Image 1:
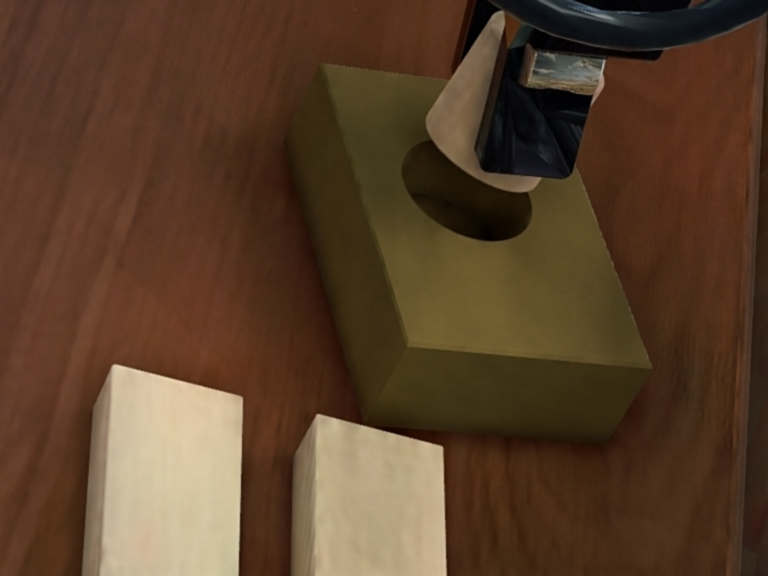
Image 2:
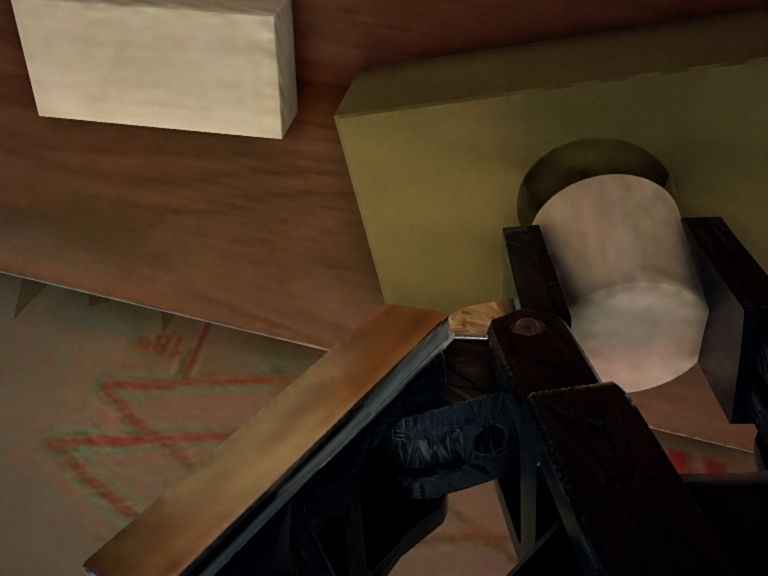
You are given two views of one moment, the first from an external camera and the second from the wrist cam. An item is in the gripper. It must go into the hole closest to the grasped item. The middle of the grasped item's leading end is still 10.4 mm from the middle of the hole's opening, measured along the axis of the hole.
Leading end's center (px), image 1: (481, 151)
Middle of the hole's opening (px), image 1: (467, 189)
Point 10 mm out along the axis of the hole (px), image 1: (483, 158)
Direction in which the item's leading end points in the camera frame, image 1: [-0.49, 0.75, 0.45]
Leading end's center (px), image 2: (603, 231)
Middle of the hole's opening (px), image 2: (594, 207)
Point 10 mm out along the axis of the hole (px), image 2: (594, 232)
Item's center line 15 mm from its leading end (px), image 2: (616, 285)
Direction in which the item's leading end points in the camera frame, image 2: [0.01, -0.71, 0.71]
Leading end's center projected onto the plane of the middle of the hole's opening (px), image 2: (602, 204)
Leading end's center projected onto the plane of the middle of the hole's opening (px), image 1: (463, 184)

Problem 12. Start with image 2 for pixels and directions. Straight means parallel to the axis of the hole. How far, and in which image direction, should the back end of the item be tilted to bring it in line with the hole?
8.8° to the left

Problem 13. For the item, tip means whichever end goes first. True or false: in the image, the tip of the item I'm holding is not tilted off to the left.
False

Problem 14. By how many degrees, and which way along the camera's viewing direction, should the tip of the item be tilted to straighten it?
10.3° away from the camera

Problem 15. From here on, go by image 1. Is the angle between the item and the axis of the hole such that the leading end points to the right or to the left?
Left

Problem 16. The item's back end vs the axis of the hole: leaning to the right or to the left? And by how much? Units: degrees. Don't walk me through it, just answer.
4.7° right

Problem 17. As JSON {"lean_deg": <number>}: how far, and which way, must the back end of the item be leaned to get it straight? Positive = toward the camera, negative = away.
{"lean_deg": 12.7}

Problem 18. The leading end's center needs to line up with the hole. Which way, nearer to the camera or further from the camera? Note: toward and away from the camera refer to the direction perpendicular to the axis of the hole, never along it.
Nearer

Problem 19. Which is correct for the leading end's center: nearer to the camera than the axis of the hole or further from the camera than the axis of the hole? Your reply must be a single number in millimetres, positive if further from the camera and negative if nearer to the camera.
1.1
